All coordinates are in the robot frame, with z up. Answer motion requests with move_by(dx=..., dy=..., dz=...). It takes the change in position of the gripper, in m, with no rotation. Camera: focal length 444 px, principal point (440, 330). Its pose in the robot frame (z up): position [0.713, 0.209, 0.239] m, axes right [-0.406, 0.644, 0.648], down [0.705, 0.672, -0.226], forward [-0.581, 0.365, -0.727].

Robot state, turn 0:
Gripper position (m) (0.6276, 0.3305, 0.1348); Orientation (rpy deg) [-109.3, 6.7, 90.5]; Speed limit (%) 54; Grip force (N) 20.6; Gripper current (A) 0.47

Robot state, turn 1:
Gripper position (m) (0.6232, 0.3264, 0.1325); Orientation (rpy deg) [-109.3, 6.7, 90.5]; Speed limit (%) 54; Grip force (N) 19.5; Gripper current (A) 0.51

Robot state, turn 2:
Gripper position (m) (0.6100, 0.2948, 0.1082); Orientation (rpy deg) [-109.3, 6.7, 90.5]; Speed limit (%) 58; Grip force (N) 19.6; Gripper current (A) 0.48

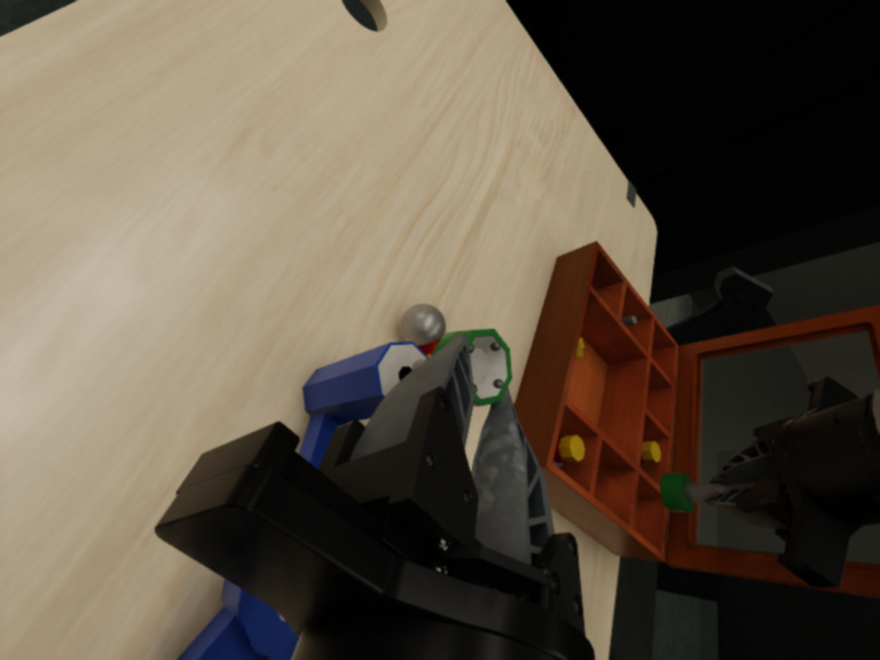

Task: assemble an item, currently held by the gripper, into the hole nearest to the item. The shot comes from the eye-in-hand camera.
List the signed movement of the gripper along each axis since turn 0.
(-0.0176, -0.0357, -0.0266)
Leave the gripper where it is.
move_by(dx=0.0000, dy=0.0000, dz=0.0000)
